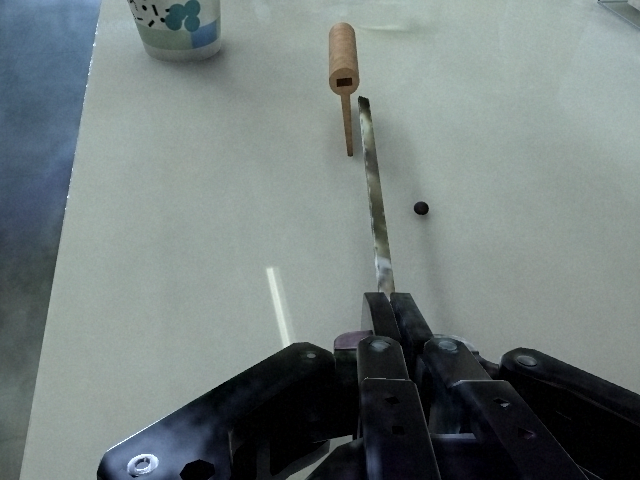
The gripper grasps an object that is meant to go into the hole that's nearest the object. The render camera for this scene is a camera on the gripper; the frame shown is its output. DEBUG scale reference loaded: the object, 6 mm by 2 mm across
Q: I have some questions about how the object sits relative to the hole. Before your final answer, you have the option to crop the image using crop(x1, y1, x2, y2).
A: crop(320, 40, 420, 140)
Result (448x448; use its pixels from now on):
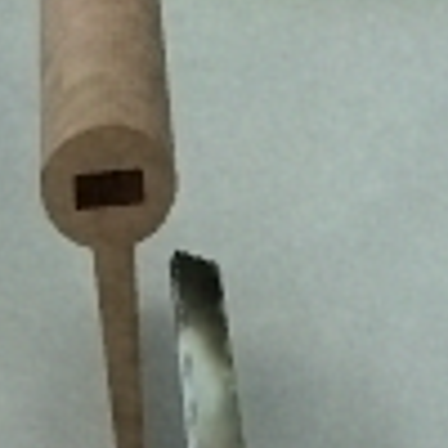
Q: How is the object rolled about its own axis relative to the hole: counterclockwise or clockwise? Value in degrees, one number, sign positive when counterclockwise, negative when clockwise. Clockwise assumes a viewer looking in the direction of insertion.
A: -26
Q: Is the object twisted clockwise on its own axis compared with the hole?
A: yes
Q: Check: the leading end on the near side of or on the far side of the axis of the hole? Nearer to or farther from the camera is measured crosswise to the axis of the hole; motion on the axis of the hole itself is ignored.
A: far side
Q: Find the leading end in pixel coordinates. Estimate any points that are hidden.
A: (194, 263)
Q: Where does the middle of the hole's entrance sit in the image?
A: (108, 189)
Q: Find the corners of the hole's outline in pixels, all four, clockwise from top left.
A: (71, 175), (143, 167), (145, 203), (74, 210)
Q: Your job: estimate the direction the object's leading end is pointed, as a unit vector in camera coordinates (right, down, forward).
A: [0.00, -0.72, 0.69]
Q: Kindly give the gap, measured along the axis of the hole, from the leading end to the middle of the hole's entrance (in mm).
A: 7 mm
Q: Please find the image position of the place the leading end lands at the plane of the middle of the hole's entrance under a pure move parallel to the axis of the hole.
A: (191, 233)
